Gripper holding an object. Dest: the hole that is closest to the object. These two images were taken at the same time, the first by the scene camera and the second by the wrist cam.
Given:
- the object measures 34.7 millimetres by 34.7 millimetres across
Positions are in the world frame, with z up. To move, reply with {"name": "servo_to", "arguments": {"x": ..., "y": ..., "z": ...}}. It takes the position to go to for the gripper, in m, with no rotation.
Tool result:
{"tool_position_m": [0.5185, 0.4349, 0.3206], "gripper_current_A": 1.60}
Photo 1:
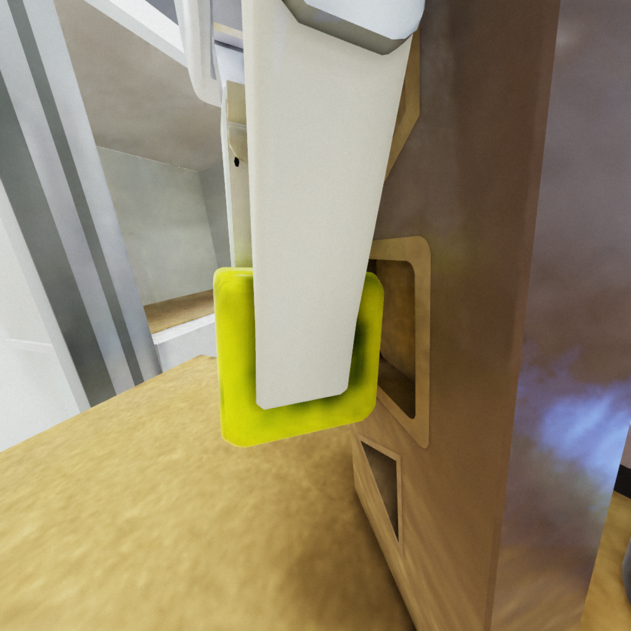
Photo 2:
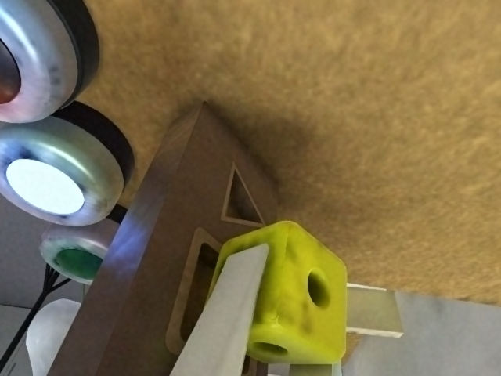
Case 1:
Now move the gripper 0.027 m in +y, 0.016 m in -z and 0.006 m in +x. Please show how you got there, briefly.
Now at [0.5185, 0.4349, 0.3206]
Move by [0.0060, 0.0270, -0.0160]
x: 0.5185 + 0.0060 = 0.5245
y: 0.4349 + 0.0270 = 0.4619
z: 0.3206 - 0.0160 = 0.3046
So: {"name": "servo_to", "arguments": {"x": 0.5245, "y": 0.4619, "z": 0.3046}}
